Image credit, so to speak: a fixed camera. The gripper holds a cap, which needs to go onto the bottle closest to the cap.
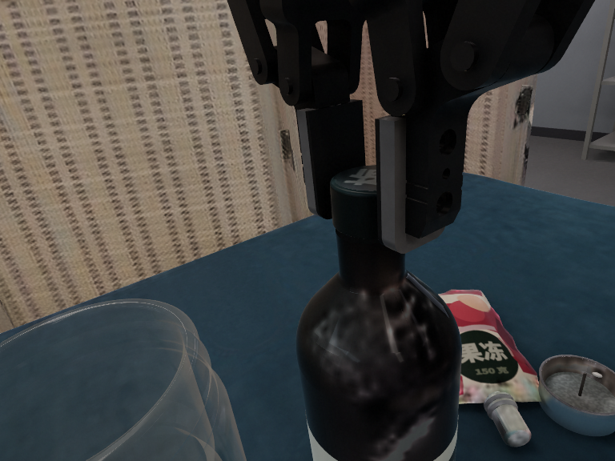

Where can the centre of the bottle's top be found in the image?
(369, 227)
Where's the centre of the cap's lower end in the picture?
(377, 220)
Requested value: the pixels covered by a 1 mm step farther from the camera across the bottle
1.2
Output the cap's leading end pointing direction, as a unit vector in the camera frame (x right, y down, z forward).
[0.09, 0.90, 0.42]
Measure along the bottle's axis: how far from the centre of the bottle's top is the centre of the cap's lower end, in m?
0.0050 m
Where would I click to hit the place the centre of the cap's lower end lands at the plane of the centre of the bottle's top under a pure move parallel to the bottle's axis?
(377, 233)
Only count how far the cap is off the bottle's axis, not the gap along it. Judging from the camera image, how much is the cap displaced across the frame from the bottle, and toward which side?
2.7 mm toward the right
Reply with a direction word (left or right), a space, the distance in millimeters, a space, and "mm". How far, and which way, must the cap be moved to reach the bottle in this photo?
left 2.7 mm
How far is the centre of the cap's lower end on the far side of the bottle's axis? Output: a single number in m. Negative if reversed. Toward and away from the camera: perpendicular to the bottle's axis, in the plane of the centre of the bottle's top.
-0.0047
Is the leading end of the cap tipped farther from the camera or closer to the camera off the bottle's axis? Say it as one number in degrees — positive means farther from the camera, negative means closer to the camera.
-1
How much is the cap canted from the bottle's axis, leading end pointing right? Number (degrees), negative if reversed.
-1
